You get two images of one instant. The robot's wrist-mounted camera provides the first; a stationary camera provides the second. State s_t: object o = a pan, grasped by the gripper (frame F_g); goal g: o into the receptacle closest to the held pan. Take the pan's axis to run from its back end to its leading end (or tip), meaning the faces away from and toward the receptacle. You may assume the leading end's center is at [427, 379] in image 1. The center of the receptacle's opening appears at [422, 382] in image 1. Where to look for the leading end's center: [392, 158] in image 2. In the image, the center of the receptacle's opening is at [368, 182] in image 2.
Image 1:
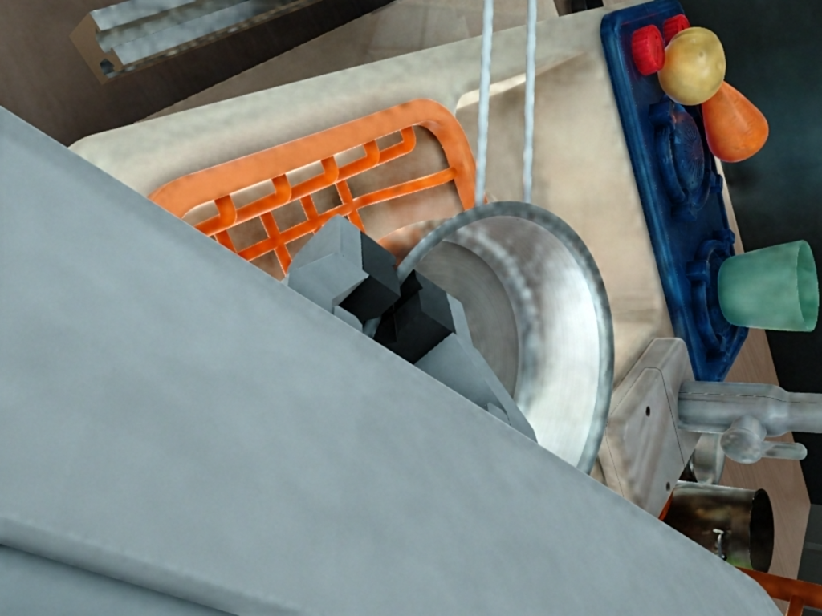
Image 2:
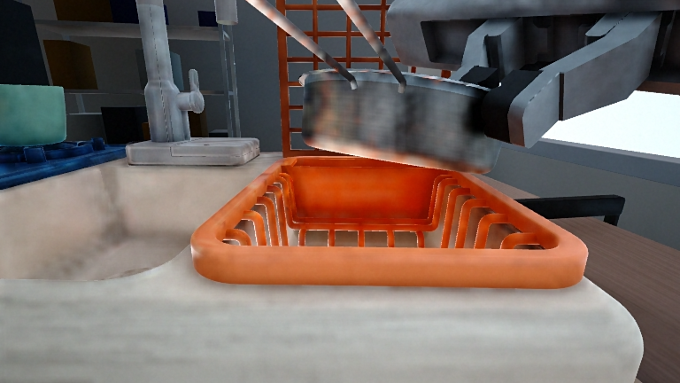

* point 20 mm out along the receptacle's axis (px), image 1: [472, 383]
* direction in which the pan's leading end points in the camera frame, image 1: [-0.65, -0.12, 0.75]
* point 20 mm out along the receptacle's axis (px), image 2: [370, 144]
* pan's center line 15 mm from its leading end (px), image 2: [397, 127]
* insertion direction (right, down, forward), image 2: [-0.01, 0.96, 0.28]
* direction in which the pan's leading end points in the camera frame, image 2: [-0.15, 0.98, 0.16]
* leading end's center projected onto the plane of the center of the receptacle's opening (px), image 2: [390, 186]
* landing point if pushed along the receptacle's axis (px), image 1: [393, 378]
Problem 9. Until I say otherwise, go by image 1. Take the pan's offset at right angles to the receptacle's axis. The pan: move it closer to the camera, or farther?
Farther
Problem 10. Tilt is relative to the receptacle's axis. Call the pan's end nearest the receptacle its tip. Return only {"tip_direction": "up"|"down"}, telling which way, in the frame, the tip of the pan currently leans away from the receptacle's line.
{"tip_direction": "up"}
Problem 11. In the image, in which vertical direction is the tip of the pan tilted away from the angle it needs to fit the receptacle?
Up
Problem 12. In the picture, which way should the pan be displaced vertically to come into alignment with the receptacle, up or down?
Down
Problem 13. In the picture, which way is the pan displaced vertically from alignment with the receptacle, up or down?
Up
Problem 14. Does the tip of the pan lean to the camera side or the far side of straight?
It leans to the far side, by 3°.
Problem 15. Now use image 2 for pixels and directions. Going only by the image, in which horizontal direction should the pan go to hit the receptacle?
Leftward
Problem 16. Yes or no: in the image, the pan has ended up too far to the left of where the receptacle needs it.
No
